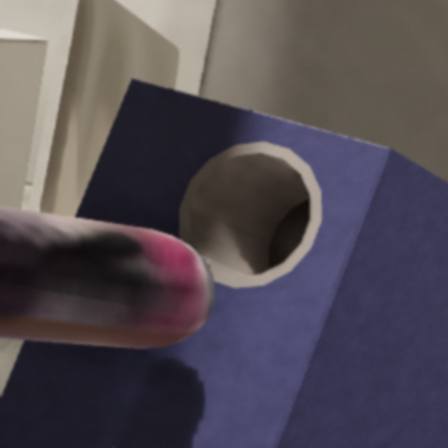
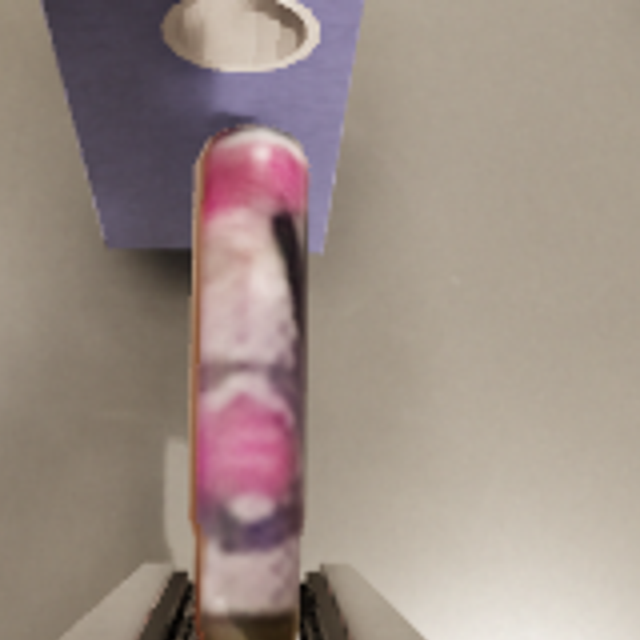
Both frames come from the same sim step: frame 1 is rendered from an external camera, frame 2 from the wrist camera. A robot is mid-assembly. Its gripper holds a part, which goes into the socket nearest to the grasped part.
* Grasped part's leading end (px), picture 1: (172, 291)
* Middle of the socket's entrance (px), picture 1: (249, 213)
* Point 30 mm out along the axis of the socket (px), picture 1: (102, 140)
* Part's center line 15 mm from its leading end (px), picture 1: (90, 282)
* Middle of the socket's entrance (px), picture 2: (240, 31)
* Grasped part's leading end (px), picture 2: (253, 141)
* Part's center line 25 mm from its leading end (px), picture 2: (249, 294)
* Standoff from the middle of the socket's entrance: 11.4 mm
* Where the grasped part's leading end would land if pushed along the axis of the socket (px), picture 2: (257, 85)
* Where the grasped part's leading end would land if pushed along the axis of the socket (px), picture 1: (226, 314)

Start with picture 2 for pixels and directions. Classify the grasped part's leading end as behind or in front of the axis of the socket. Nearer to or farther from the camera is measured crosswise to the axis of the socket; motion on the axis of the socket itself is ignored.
Behind

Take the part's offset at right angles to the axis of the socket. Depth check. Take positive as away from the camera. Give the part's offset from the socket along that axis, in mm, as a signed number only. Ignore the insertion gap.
+12.7

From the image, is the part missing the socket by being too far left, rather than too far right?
No

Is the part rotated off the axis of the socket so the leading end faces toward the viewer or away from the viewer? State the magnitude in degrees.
Toward, 10°

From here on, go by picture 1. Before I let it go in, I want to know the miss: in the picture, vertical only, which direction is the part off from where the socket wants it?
Down
